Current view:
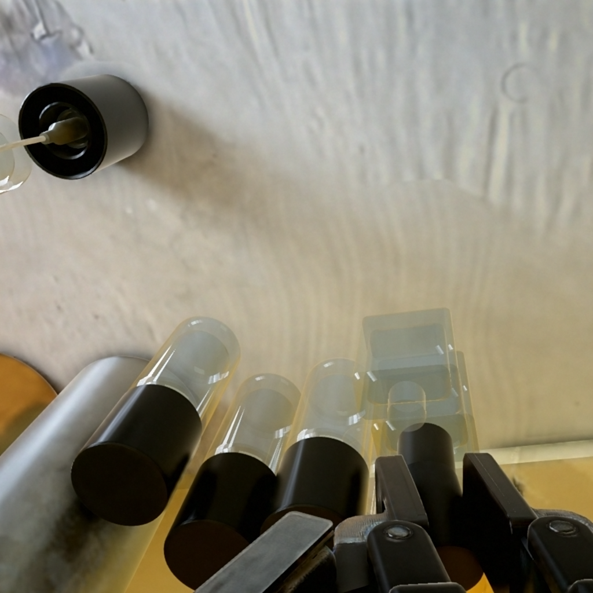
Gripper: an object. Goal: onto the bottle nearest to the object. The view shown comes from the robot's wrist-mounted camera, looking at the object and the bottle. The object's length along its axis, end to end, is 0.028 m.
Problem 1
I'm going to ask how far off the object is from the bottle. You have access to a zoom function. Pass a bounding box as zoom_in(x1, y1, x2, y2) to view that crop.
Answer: zoom_in(300, 323, 570, 593)
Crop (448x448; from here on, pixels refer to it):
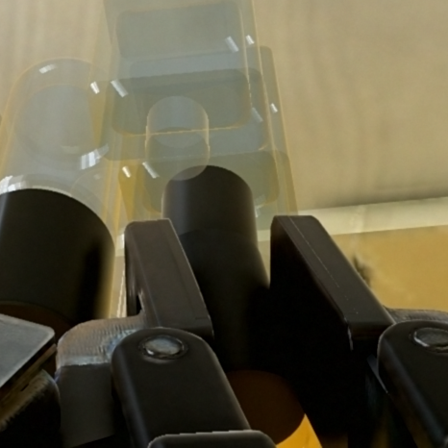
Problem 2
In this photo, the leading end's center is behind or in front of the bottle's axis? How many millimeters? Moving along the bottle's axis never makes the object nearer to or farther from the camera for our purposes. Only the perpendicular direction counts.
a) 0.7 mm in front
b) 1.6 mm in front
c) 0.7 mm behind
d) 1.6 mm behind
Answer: c
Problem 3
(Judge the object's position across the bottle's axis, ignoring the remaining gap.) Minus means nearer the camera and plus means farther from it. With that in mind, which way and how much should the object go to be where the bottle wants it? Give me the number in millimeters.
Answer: -0.7 mm
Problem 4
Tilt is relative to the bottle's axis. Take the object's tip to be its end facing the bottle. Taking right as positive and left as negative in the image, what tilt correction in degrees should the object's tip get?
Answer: 10°
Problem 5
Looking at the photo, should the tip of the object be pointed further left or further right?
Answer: It should be pointed further right.
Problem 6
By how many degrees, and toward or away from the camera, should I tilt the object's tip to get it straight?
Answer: 7 degrees, away from the camera.
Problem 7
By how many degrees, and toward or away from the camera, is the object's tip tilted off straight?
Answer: 7 degrees, toward the camera.
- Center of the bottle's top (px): (177, 153)
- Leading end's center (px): (205, 271)
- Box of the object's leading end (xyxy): [147, 228, 263, 312]
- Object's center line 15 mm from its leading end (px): (223, 344)
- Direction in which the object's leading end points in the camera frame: [-0.01, -0.49, 0.87]
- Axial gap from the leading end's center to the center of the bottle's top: 33.4 mm
